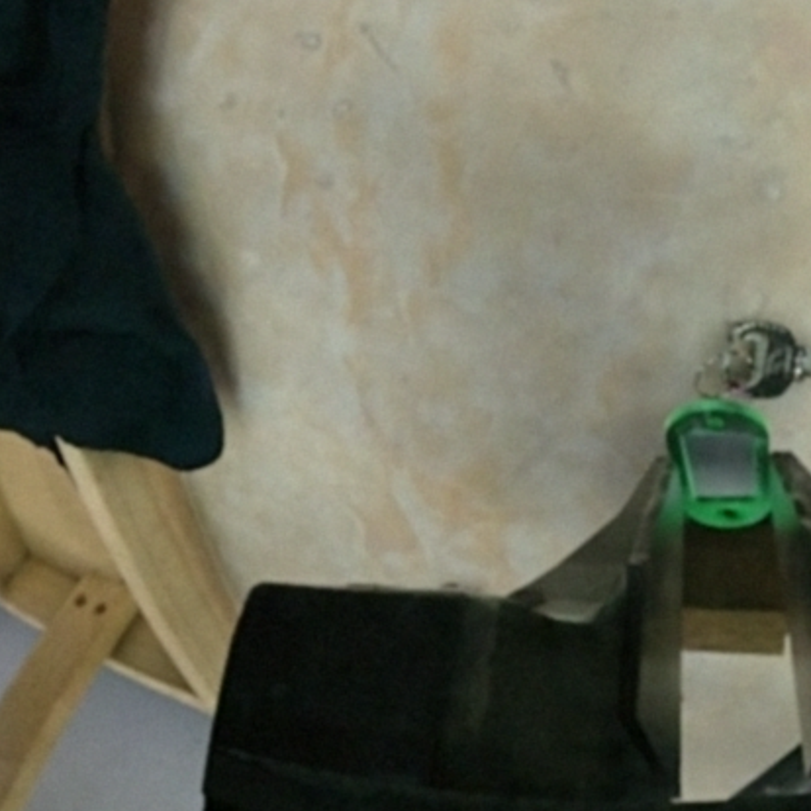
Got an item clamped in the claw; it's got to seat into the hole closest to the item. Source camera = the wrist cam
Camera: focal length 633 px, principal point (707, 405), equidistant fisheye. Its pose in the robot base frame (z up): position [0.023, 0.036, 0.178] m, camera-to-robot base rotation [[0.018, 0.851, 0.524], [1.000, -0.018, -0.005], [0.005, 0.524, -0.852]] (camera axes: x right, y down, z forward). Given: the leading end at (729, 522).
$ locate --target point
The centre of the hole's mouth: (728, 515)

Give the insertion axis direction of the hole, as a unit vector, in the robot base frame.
[0.95, 0.05, -0.32]

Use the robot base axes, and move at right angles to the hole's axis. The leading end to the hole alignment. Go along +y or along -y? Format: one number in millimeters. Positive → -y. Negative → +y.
+0.4

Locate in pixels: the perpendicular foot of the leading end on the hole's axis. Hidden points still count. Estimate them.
(726, 494)

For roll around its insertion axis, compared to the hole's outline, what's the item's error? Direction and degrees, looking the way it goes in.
Counterclockwise 2.5°

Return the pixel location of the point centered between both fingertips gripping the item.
(721, 450)

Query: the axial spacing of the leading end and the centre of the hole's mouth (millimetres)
11.7 mm

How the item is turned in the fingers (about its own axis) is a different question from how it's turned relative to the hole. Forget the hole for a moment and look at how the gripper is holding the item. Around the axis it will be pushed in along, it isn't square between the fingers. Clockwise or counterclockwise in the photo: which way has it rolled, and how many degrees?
clockwise, 4.6 degrees

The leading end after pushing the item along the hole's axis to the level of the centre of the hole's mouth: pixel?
(731, 543)

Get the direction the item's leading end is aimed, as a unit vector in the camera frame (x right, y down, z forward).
[0.10, 0.63, 0.77]

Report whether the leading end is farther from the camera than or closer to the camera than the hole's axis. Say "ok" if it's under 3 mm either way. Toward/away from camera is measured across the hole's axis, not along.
Closer

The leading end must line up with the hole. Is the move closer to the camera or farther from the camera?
Farther

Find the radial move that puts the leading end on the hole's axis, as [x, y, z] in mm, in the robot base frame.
[-2.8, -0.4, -8.2]

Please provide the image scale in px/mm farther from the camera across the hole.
3.1

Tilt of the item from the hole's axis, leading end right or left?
Right

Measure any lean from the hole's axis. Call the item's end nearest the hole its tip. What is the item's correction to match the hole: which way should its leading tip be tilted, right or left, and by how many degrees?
Left, 1.7 degrees

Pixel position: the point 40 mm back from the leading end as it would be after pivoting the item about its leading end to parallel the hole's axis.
(722, 429)
